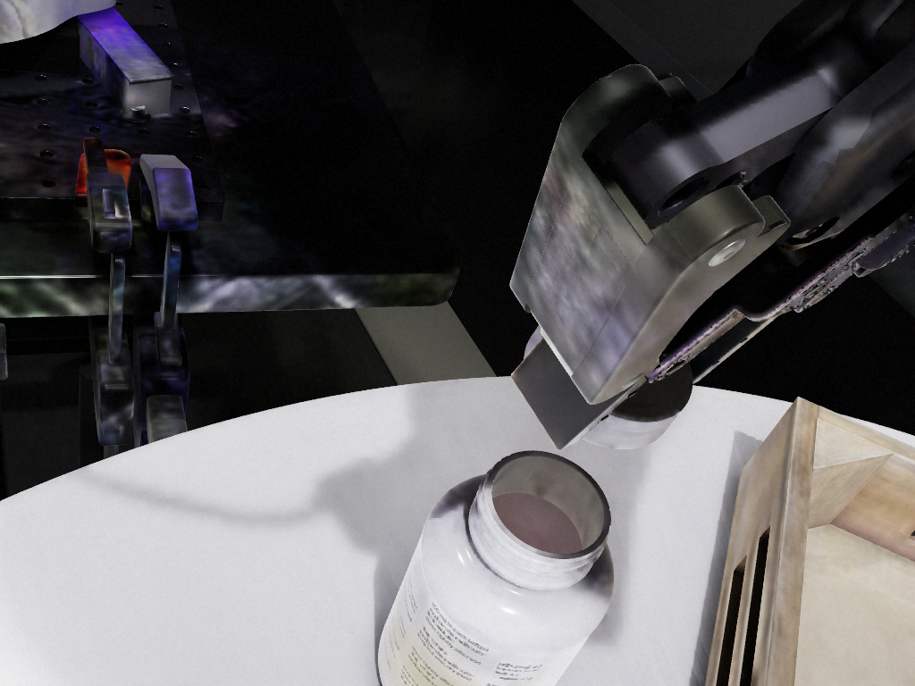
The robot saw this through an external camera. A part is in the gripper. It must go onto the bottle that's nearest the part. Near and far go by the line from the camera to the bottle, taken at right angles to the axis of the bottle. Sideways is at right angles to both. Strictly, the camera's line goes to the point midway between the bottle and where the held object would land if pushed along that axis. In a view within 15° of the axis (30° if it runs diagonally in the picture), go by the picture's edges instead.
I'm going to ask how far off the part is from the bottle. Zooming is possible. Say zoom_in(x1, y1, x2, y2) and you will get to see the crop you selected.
zoom_in(380, 250, 740, 610)
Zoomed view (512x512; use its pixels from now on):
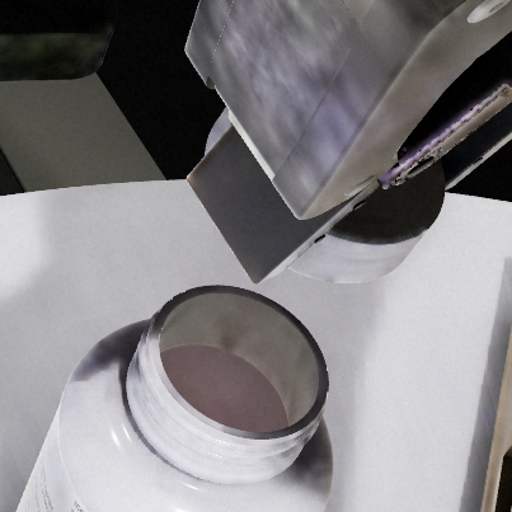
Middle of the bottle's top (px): (240, 358)
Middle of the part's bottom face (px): (311, 186)
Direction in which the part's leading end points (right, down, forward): [-0.32, 0.62, 0.72]
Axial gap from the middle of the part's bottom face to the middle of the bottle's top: 36.4 mm
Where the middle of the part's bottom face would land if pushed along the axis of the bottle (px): (245, 313)

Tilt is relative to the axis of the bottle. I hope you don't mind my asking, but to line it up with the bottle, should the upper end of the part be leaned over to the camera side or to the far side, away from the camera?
Far side

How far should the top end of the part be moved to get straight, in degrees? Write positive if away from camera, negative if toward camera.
+3°

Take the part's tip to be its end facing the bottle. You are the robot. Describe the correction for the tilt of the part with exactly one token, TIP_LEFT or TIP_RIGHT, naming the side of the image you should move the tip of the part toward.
TIP_RIGHT

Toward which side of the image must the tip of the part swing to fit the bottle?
Right

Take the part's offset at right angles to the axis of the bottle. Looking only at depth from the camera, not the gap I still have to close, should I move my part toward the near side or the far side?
Toward the near side.

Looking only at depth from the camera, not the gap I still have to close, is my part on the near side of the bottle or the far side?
It's on the far side.
